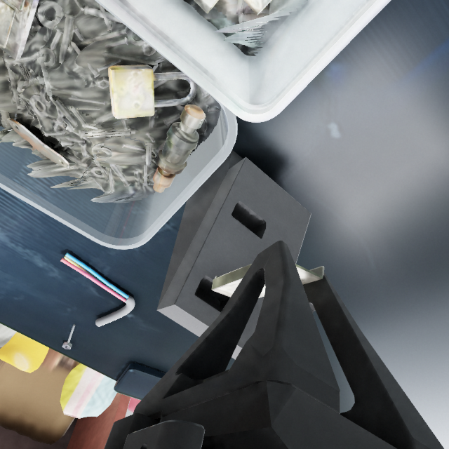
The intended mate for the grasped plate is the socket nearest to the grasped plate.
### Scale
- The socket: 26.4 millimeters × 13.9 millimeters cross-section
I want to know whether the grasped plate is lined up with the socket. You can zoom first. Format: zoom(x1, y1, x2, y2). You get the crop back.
zoom(110, 150, 320, 360)
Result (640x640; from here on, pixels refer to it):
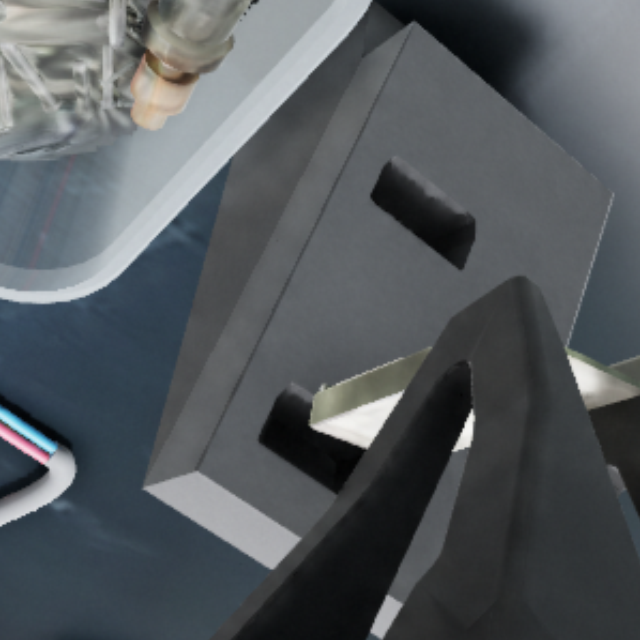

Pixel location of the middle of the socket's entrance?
(327,446)

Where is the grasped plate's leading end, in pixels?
(362,424)

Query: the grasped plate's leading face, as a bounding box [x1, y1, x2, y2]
[307, 382, 414, 465]

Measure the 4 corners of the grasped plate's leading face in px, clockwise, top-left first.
(315,382), (414,421), (408,465), (307,426)

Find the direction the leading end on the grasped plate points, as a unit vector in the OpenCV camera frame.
[-0.56, 0.33, 0.76]

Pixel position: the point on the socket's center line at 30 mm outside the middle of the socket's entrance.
(426,417)

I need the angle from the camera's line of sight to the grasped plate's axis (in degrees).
37

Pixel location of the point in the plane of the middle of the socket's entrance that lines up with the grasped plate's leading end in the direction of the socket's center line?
(297,443)

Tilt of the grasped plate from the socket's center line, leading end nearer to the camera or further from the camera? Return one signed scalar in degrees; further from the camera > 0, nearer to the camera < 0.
0

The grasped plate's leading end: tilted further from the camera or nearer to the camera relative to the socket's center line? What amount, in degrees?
0°

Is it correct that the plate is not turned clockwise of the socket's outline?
Yes

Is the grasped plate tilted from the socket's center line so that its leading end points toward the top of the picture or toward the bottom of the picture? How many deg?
1° down

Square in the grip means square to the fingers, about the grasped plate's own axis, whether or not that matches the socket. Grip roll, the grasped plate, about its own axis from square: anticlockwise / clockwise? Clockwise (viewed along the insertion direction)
Anticlockwise

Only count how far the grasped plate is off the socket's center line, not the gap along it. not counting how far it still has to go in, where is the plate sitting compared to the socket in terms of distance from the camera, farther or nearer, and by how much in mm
nearer, 6.2 mm

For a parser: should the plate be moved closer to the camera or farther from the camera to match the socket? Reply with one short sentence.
It should be moved farther from the camera.

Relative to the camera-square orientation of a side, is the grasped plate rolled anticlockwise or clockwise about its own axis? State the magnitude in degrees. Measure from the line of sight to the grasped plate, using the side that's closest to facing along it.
34° clockwise

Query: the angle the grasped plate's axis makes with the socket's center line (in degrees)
1
